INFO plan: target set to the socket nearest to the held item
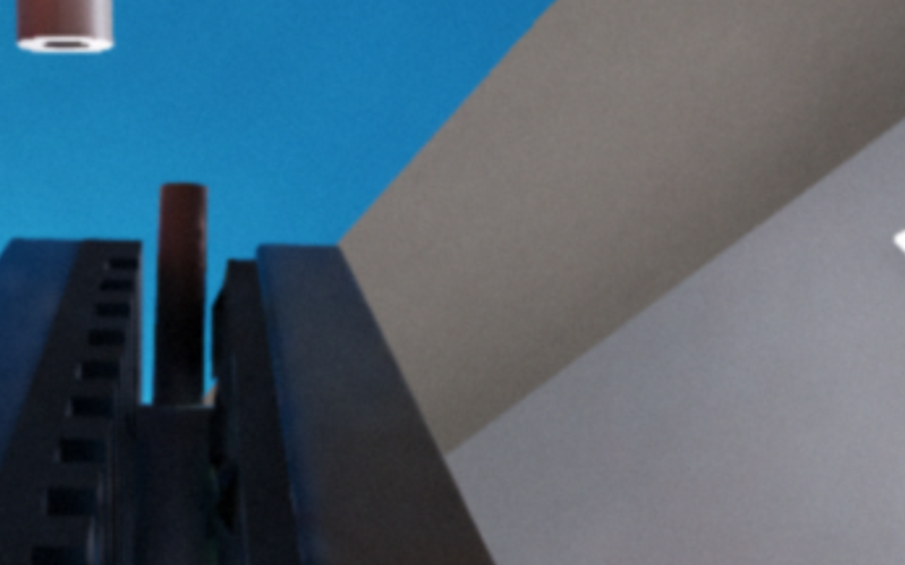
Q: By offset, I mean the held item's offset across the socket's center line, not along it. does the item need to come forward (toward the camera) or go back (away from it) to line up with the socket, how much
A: back, 2 mm

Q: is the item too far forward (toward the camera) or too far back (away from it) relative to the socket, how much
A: too far forward, 2 mm

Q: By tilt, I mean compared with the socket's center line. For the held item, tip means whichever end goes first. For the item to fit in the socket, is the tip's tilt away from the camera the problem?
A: Yes

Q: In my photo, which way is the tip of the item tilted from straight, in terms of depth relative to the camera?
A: Away from the camera

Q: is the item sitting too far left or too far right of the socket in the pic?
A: too far right

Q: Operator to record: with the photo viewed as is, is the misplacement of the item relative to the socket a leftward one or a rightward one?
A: Rightward
